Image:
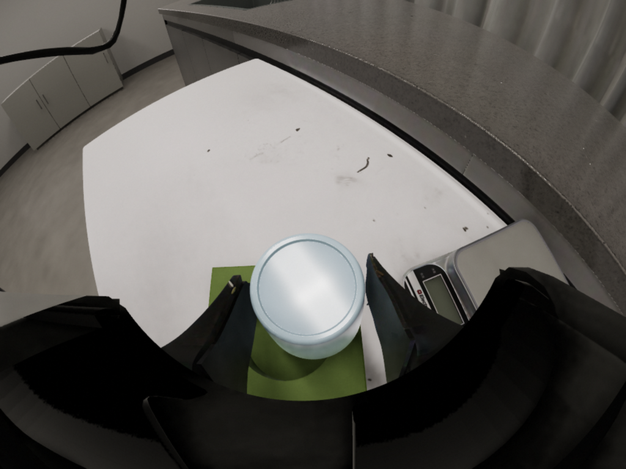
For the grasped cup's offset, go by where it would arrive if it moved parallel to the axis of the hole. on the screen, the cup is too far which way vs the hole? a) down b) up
b
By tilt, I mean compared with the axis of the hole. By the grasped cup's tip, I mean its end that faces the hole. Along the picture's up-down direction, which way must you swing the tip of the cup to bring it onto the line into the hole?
Downward
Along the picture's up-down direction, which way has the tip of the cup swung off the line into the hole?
Upward
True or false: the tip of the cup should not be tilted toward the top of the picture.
True
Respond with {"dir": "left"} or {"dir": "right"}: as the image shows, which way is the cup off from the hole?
{"dir": "right"}
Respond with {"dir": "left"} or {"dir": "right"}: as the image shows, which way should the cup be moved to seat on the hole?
{"dir": "left"}
